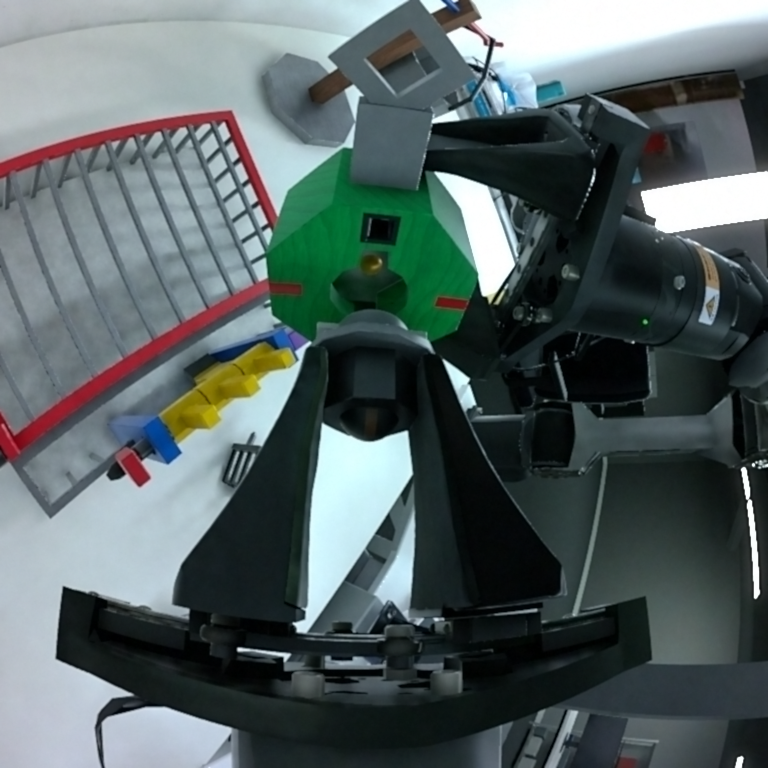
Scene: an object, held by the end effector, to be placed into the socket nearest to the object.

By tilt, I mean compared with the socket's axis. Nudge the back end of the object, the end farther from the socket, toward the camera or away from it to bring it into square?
Toward the camera
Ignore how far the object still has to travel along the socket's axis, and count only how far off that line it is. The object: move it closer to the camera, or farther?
Closer
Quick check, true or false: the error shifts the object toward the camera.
False
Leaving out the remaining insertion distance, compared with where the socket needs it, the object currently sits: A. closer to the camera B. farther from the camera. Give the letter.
B
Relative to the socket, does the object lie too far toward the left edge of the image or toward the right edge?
It lies too far toward the right edge.
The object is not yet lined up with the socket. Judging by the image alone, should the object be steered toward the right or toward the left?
Toward the left
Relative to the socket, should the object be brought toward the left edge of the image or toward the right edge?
It should be brought toward the left edge.
